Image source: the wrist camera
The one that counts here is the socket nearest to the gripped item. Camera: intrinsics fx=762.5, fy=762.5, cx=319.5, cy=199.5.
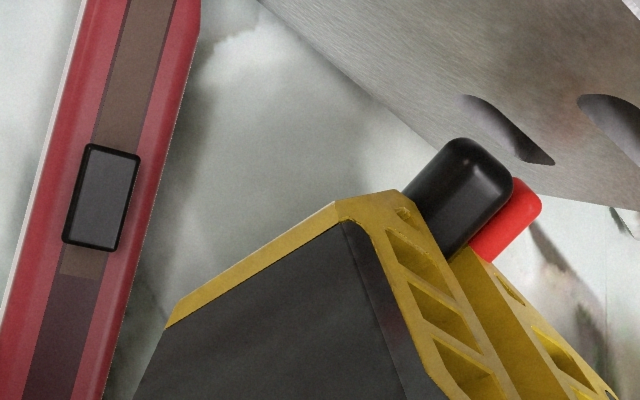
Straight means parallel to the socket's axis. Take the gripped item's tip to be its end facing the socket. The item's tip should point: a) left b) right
a
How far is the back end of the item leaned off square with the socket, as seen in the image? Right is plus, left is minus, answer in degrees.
-13°
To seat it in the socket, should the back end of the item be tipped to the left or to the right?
right
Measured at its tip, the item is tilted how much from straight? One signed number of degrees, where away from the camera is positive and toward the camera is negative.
-19°
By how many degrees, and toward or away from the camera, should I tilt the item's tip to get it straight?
19 degrees, away from the camera.
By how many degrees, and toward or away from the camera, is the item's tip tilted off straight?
19 degrees, toward the camera.
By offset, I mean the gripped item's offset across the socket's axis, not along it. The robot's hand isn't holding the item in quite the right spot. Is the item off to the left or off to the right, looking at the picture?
It's off to the right.
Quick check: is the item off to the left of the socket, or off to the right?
It's off to the right.
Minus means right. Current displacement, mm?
-3.6 mm
